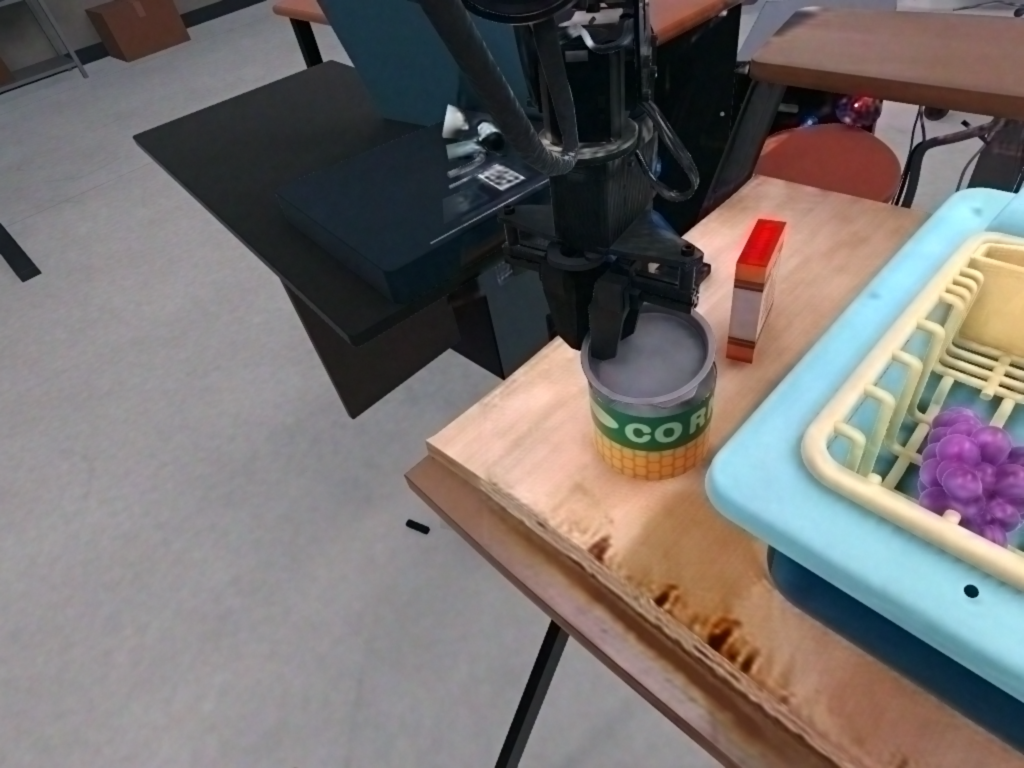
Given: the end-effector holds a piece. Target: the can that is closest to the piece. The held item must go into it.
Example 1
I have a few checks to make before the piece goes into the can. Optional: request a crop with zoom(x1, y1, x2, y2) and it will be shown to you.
zoom(550, 240, 810, 500)
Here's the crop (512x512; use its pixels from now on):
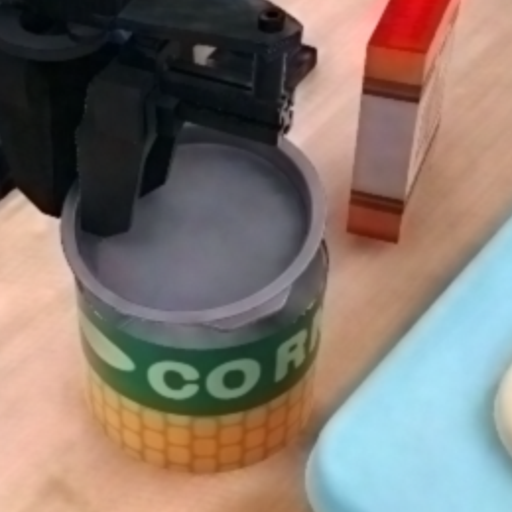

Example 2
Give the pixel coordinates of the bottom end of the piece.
(191, 233)

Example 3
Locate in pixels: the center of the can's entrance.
(197, 261)

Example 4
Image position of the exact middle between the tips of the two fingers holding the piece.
(90, 199)

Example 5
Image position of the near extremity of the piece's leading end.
(192, 328)

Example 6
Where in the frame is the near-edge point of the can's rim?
(197, 351)

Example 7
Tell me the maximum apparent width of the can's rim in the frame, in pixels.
244 px

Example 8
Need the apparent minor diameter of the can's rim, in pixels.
166 px

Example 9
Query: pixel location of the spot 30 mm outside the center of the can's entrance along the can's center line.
(198, 173)

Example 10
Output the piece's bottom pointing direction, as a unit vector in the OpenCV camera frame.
[0.24, 0.56, 0.79]

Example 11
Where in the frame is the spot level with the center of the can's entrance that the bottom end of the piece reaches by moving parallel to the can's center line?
(191, 266)

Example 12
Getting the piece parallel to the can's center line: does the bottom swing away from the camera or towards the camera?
Towards

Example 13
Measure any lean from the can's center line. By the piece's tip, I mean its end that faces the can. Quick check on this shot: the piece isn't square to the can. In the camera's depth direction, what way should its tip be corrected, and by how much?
Toward the camera, 10°

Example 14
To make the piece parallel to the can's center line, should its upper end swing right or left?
Right

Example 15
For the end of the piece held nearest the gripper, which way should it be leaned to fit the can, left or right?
right
